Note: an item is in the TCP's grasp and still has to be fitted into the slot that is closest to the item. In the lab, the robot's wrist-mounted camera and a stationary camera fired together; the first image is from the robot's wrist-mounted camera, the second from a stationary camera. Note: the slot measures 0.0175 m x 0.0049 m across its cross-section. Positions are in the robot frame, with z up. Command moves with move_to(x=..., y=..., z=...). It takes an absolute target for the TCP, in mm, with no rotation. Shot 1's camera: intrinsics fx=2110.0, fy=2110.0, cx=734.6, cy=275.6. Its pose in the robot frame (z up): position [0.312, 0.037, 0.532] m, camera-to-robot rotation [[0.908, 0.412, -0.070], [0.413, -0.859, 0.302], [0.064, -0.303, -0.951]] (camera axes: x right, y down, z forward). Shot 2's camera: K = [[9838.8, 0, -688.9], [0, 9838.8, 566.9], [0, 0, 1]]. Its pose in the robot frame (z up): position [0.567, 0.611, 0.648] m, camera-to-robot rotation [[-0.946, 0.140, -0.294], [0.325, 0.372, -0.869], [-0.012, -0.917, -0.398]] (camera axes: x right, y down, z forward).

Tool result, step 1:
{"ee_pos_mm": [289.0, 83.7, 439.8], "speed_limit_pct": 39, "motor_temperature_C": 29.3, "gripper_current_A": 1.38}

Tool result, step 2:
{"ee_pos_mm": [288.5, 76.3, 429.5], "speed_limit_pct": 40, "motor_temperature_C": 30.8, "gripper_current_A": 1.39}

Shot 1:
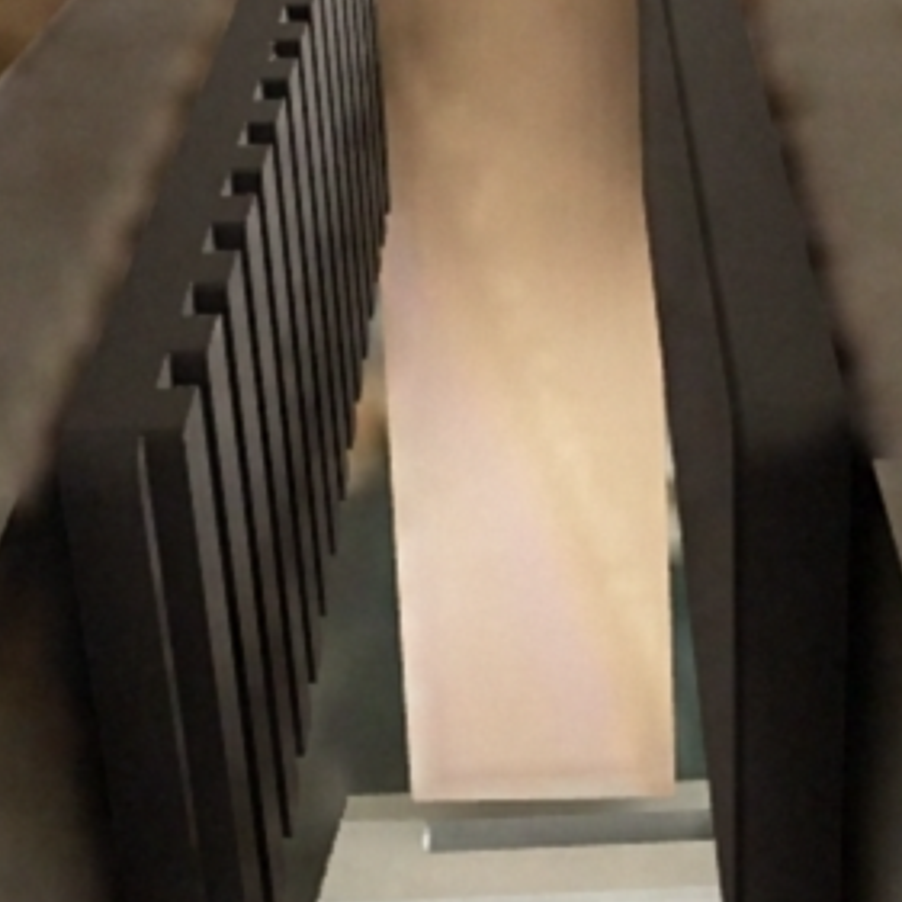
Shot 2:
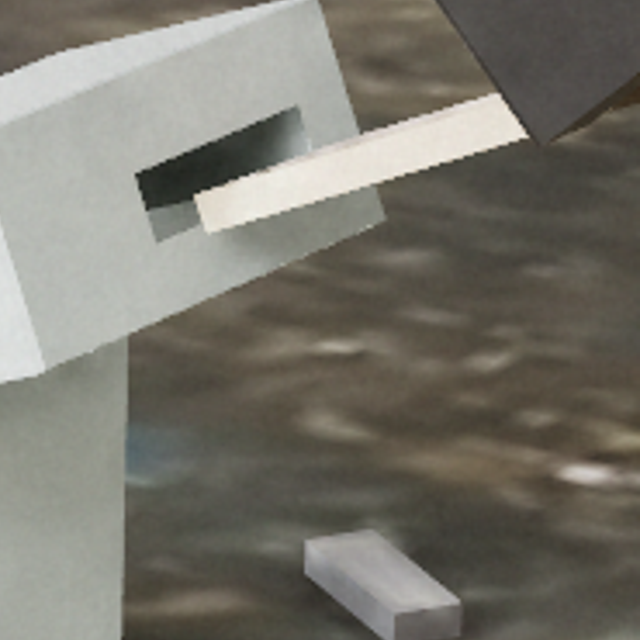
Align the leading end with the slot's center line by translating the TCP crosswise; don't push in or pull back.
move_to(x=290.5, y=76.5, z=431.2)

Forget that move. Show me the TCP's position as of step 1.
[289.0, 83.7, 439.8]

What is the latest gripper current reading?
1.39 A

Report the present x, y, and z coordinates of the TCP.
[288.5, 76.3, 429.5]
